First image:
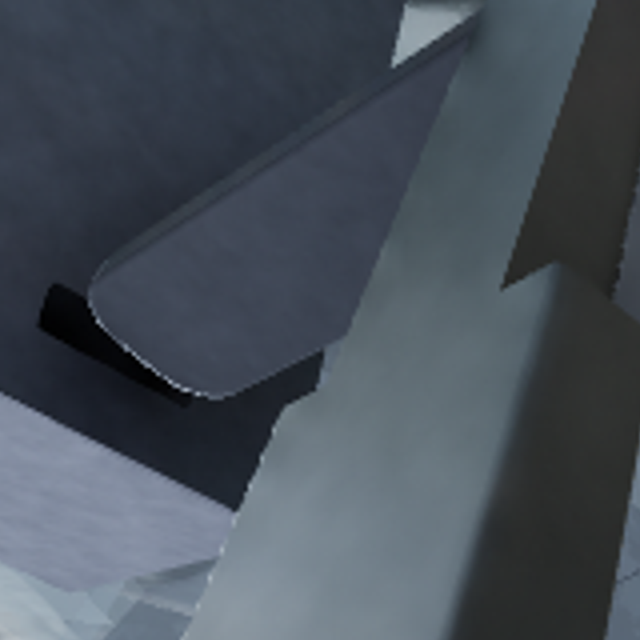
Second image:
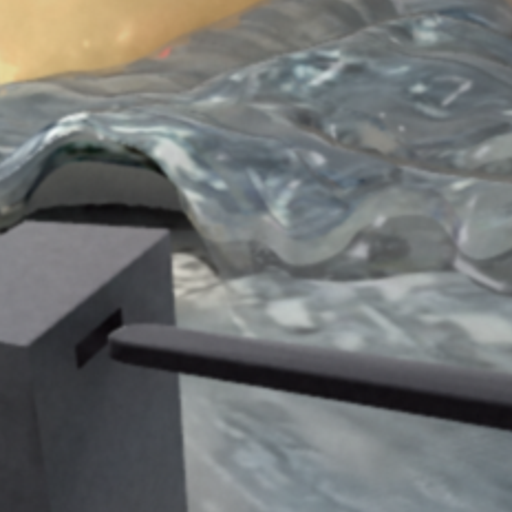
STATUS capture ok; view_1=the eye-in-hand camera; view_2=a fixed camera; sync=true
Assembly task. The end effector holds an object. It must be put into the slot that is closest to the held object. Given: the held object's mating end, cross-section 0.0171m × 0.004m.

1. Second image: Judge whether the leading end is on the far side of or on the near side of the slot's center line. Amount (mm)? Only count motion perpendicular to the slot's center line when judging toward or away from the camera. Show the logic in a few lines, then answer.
The second image: leading end at (115, 339), slot at (100, 337)
The first image: leading end at (142, 341), slot at (121, 346)
Let g be the gap along the axis, d the offset away from the second image's camera, and s the offset downward in the second image
s ≈ -0.2 mm
In the second image it looks 2.8 mm out along the axis: 0.89 g + 0.46 d = 2.8
In the first image it looks 0.3 mm across the axis (down is positive): -0.96 d - 0.28 s = 0.3
Solving: g = 3.3 mm, d = -0.3 mm
So: Near side, 0.3 mm

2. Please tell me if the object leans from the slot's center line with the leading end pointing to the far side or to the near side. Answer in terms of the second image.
Near side

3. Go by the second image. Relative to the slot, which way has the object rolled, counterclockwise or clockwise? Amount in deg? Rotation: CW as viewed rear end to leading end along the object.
Clockwise, 14°
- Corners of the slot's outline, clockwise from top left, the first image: (52, 279), (202, 363), (189, 410), (35, 327)
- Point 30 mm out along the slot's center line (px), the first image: (329, 263)
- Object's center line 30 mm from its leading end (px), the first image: (334, 231)
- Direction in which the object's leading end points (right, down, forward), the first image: [-0.64, 0.43, 0.64]
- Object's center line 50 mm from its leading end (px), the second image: (438, 389)
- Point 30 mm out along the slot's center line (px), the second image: (265, 365)
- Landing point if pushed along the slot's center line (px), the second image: (99, 336)
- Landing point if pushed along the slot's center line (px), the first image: (122, 349)

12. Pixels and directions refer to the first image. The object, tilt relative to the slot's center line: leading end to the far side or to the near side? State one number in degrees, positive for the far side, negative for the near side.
+2
